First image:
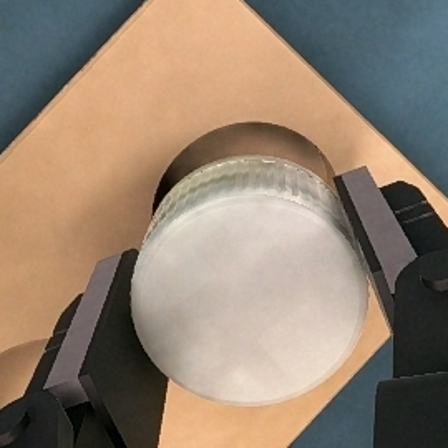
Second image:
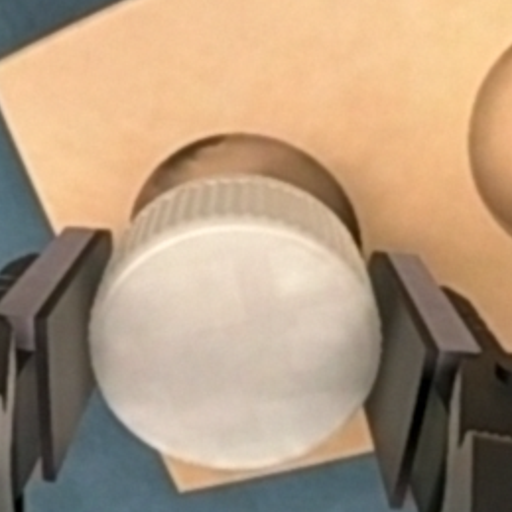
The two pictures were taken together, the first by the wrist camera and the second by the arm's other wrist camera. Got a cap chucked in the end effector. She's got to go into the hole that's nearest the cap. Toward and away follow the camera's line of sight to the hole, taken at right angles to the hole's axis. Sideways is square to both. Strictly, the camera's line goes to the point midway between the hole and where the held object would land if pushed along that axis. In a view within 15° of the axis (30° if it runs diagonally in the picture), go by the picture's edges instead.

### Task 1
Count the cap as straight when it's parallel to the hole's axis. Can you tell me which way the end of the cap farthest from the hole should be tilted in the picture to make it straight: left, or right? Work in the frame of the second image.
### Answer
Left
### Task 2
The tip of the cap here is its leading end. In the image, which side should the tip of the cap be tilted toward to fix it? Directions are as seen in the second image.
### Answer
Right
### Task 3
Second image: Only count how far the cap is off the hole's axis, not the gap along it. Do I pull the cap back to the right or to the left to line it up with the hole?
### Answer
left
